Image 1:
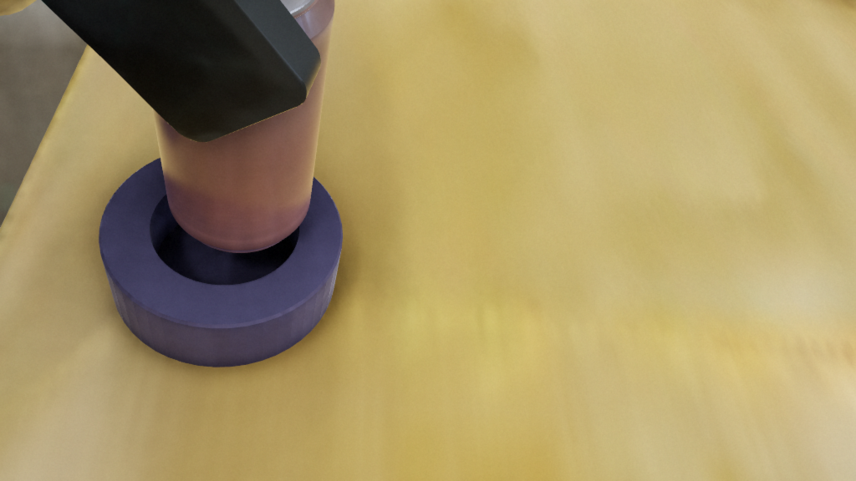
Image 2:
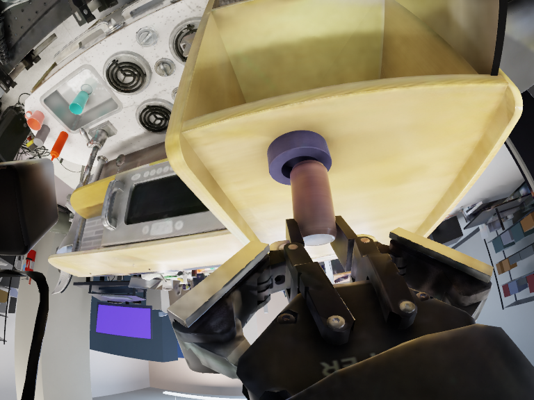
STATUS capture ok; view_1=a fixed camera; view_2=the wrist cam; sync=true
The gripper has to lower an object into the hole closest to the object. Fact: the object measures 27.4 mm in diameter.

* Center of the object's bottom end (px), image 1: (241, 204)
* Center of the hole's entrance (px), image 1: (226, 225)
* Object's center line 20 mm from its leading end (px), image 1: (240, 138)
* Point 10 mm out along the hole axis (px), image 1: (225, 192)
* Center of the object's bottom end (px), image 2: (308, 169)
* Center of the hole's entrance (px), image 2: (300, 168)
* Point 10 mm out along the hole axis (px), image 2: (303, 179)
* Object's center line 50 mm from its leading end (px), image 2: (316, 234)
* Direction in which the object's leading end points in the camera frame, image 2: [-0.02, -0.88, 0.48]
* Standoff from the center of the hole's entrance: 1 mm
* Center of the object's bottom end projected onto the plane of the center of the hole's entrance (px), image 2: (308, 168)
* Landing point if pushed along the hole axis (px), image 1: (241, 207)

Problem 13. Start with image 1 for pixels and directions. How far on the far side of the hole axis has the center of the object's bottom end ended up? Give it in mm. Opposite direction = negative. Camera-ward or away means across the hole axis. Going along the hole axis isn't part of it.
5

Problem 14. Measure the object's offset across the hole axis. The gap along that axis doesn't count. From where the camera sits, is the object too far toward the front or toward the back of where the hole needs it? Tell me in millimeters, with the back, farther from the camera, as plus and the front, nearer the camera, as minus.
+5 mm

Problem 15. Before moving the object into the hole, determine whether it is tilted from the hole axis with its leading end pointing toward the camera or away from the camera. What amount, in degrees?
Away, 3.7°
